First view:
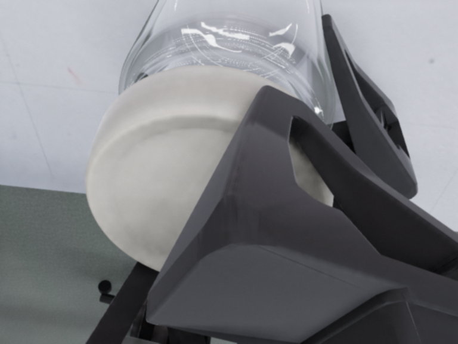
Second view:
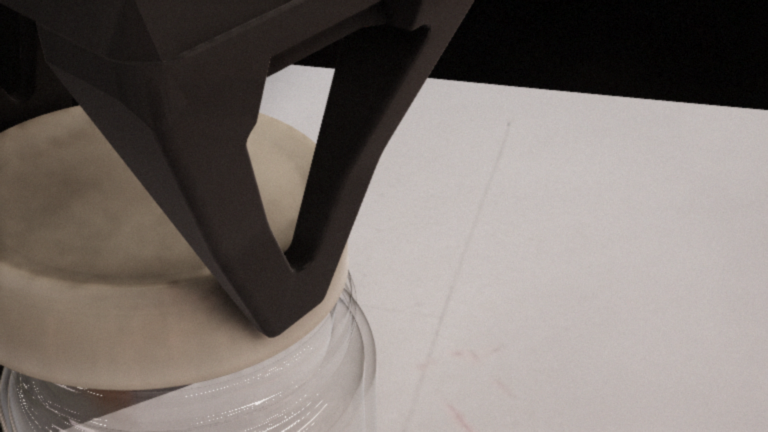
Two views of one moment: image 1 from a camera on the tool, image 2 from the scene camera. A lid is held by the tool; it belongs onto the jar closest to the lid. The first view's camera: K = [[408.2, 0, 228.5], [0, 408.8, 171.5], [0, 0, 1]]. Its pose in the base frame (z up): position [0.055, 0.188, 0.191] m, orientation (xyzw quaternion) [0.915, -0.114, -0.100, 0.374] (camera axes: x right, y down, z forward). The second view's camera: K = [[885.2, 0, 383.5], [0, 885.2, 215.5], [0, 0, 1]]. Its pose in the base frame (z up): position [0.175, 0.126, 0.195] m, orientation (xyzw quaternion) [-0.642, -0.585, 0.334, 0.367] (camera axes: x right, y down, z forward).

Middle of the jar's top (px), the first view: (219, 150)
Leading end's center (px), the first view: (212, 173)
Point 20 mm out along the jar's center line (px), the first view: (212, 191)
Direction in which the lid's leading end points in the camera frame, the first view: [0.09, -0.65, 0.75]
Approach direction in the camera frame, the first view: [0.10, -0.71, 0.70]
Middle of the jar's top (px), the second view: (183, 284)
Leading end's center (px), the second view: (155, 255)
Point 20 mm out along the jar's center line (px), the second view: (172, 205)
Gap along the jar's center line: 6 mm
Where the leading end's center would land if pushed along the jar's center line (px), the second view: (158, 277)
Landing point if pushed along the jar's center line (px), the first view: (214, 162)
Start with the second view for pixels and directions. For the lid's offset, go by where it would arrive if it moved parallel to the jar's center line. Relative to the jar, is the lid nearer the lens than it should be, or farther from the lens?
Farther
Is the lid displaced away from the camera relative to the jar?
Yes
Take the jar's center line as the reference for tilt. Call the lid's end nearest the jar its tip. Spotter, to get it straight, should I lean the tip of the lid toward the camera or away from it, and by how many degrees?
Toward the camera, 2.7°
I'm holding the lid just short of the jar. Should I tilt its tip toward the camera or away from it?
Toward the camera.
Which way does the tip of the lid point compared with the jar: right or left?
Left
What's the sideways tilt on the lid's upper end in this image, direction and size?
Right, 3.8°
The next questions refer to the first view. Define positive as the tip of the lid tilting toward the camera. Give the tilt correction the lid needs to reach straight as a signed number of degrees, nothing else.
4.6
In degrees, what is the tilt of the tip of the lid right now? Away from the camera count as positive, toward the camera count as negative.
+4.6°
